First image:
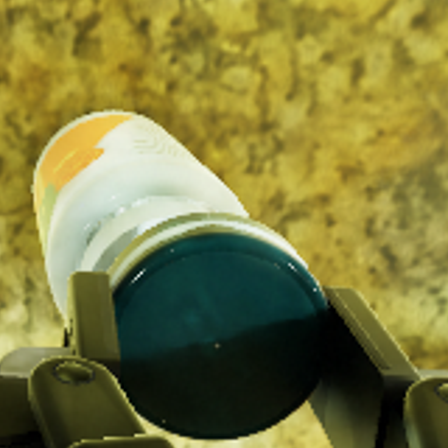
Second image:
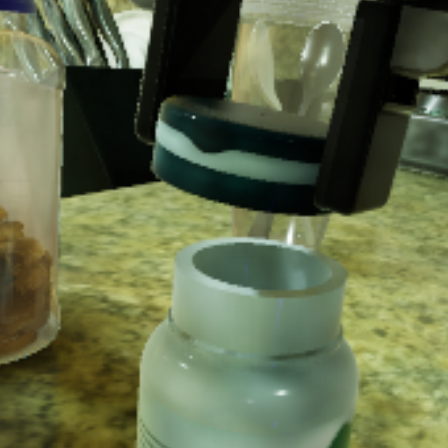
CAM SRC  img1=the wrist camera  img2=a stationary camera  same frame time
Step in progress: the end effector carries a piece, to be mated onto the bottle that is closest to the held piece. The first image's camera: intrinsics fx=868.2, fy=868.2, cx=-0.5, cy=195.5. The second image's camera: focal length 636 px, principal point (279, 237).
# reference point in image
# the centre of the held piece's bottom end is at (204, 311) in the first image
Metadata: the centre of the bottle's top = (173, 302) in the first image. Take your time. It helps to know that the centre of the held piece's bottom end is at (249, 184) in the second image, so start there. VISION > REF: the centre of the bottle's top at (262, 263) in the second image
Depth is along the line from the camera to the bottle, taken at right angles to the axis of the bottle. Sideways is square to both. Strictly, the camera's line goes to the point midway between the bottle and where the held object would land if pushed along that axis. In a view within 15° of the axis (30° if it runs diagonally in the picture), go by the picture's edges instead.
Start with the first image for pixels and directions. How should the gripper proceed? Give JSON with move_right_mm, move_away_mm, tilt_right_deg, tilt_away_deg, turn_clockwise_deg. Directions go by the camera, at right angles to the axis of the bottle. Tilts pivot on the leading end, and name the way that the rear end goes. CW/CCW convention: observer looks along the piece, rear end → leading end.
{"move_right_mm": -4.5, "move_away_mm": 3.7, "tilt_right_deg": 5, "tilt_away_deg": 1, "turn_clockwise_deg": 0}
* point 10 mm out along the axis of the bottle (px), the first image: (183, 321)
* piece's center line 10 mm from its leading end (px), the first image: (213, 334)
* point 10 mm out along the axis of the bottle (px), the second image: (267, 220)
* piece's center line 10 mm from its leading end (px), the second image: (258, 137)
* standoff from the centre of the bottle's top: 18 mm
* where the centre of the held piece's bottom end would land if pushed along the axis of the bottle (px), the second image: (240, 266)
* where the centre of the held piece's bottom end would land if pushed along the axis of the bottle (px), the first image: (185, 278)

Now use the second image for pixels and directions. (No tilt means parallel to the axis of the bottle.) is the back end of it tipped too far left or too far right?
right

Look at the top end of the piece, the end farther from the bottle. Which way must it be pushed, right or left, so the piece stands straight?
Left
